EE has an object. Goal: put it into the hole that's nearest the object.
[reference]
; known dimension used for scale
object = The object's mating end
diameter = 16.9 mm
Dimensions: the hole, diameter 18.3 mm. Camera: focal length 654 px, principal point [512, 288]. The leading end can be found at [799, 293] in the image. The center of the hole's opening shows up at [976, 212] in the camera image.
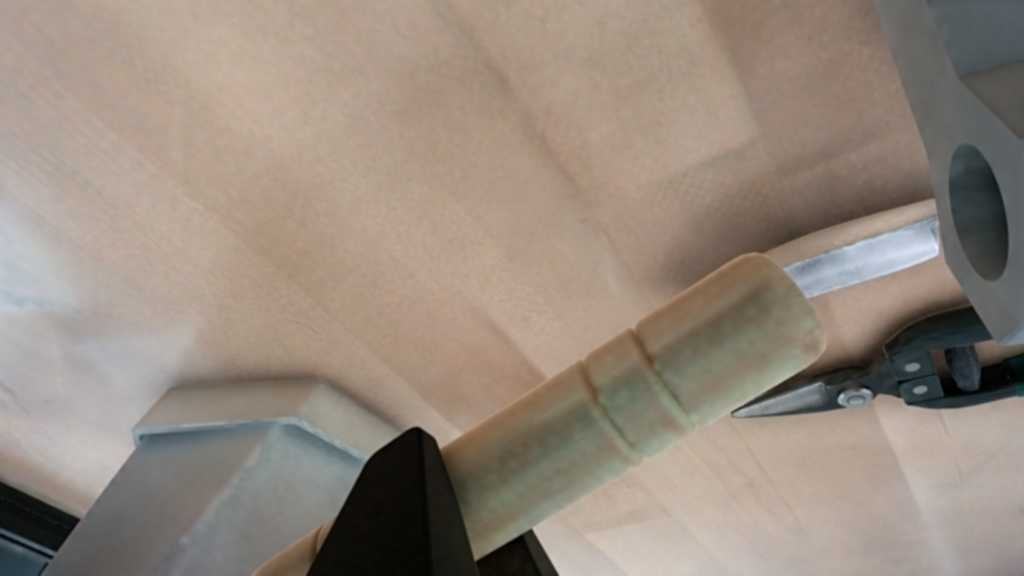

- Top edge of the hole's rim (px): [960, 144]
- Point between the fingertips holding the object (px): [433, 480]
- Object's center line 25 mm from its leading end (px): [640, 391]
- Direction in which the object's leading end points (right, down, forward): [0.80, -0.56, -0.23]
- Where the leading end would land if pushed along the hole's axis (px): [1003, 256]
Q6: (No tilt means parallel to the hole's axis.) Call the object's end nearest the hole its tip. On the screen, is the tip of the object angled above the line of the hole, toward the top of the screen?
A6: Yes
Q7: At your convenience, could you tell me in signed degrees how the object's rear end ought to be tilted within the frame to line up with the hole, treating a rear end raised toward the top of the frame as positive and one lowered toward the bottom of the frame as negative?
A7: +22.6°
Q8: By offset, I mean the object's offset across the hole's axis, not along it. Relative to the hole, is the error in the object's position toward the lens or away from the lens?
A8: Toward the lens
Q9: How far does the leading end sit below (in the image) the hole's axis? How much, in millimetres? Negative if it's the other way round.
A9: +6.1
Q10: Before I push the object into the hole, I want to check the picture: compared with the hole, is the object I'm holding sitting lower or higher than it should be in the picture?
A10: lower
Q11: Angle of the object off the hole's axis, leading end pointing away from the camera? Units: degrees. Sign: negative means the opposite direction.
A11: +2.0
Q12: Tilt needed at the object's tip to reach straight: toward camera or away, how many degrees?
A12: Toward, 2.0°
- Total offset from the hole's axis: 8.2 mm
